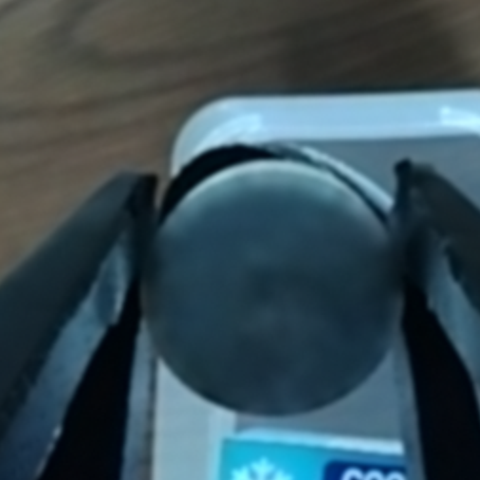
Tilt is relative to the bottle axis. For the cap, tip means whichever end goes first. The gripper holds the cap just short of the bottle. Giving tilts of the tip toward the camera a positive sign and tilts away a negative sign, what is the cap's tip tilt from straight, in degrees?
-16°

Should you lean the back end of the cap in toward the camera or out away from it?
away

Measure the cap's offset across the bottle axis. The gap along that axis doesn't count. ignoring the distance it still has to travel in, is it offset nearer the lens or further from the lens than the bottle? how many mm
nearer the lens, 9.1 mm

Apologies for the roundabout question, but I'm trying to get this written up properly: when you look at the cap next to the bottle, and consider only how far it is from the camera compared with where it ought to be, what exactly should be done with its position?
Move it farther from the camera

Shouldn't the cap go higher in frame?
Yes

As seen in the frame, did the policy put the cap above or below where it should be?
Below

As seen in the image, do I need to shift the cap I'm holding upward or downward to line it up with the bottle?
upward

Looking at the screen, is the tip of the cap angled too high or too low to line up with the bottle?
Too high

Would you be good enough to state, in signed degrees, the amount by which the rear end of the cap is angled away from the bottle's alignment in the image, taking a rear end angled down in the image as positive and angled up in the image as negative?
+10°
